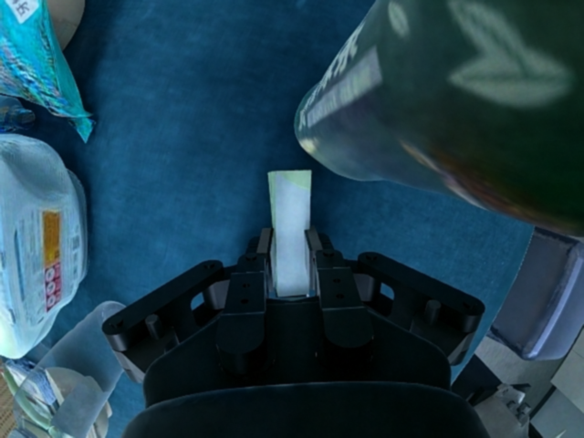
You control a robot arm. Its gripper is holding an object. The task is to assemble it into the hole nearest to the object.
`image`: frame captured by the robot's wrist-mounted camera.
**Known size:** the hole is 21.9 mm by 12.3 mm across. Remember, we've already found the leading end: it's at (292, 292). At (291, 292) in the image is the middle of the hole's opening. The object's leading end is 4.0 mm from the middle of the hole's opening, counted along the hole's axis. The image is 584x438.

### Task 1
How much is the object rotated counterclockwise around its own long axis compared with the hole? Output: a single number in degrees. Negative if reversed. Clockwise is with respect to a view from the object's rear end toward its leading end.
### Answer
5
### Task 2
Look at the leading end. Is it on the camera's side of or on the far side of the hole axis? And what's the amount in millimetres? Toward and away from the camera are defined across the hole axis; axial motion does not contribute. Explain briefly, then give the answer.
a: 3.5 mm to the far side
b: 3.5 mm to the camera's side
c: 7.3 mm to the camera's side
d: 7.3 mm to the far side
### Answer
Leading end at (292, 292), hole at (291, 292)
Gap along the axis ≈ 4.0 mm
Pushed straight in, it lands at (292, 298)
Its miss has a component of 5.4 px towards the camera
Scale that way ≈ 0.74 px/mm
Offset = 5.4 / 0.74 = 7.3 mm
Final answer: c
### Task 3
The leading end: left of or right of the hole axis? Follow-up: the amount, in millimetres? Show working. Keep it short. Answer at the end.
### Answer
Leading end at (292, 292), hole at (291, 292)
Gap along the axis ≈ 4.0 mm
Pushed straight in, it lands at (292, 298)
Its miss has a component of 0.8 px right
Scale that way ≈ 1.55 px/mm
Offset = 0.8 / 1.55 = 0.5 mm
Final answer: Right, 0.5 mm
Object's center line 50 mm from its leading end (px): (291, 214)
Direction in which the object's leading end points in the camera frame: [0.01, 0.98, 0.20]
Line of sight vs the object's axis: 62 degrees
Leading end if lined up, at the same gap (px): (291, 287)
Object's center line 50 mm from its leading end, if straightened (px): (292, 214)
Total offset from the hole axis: 7.4 mm
